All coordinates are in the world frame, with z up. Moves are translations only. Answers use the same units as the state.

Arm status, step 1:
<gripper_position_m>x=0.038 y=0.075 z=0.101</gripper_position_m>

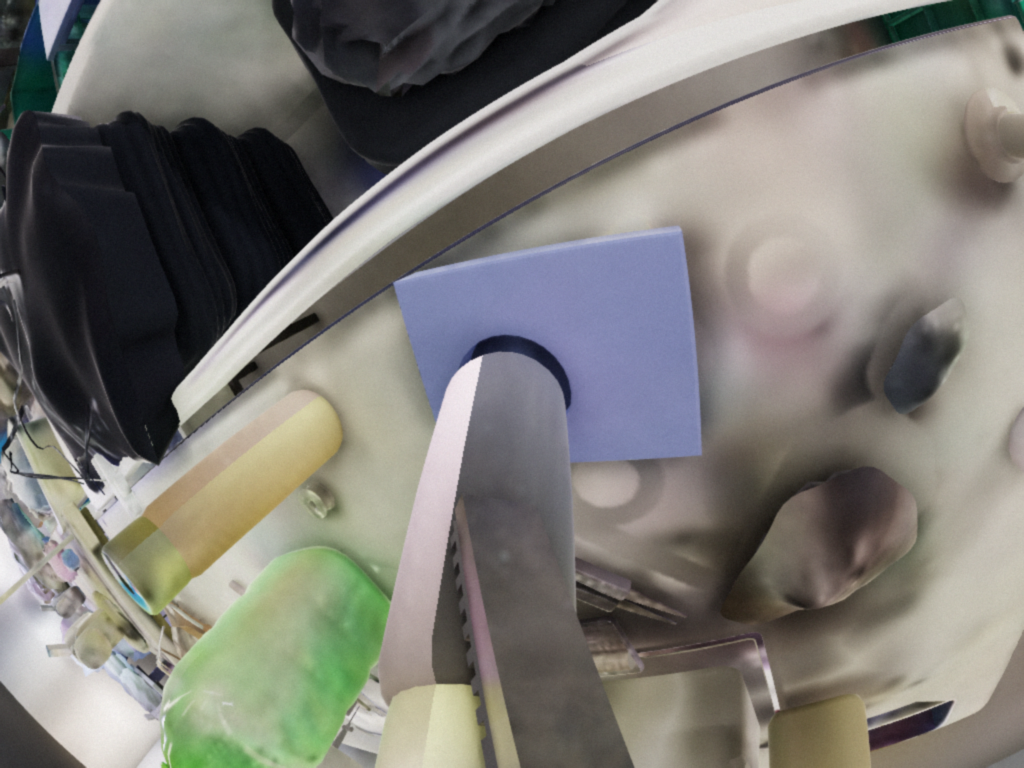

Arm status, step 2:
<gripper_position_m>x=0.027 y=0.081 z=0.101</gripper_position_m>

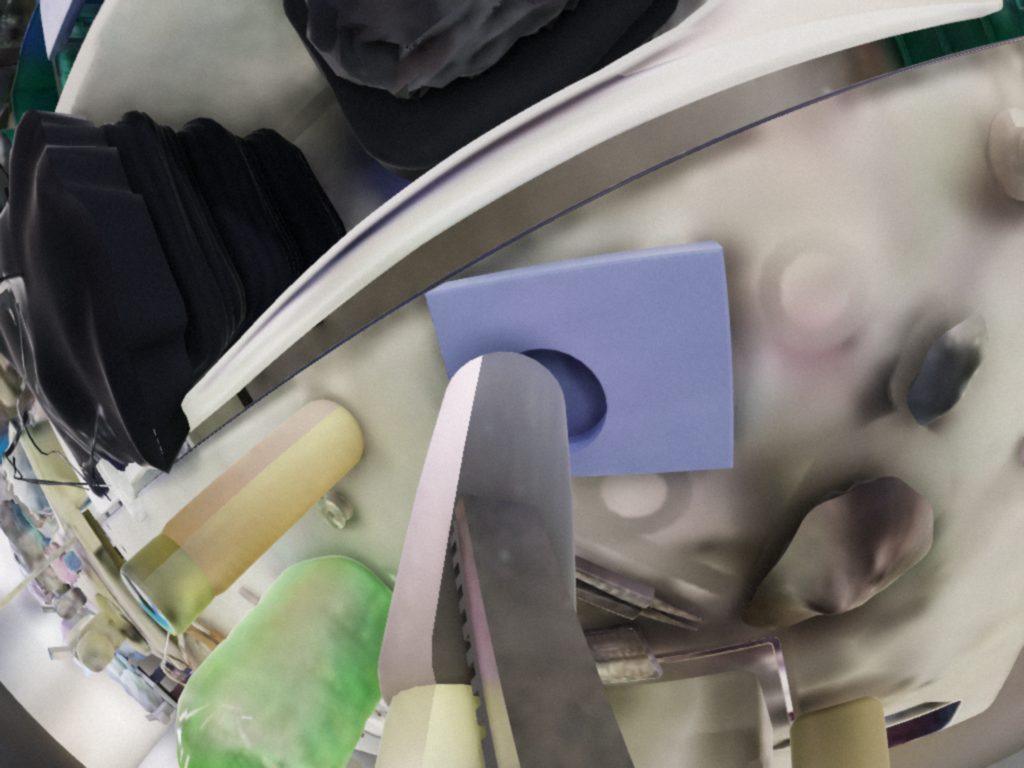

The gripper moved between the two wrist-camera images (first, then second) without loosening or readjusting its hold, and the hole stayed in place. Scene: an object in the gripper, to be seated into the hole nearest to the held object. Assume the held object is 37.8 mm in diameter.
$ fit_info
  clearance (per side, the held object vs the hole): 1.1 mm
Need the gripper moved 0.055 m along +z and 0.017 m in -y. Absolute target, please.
x=0.027 y=0.064 z=0.156

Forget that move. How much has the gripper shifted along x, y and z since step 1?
x=-0.011 y=0.006 z=0.000

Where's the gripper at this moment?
x=0.027 y=0.081 z=0.101
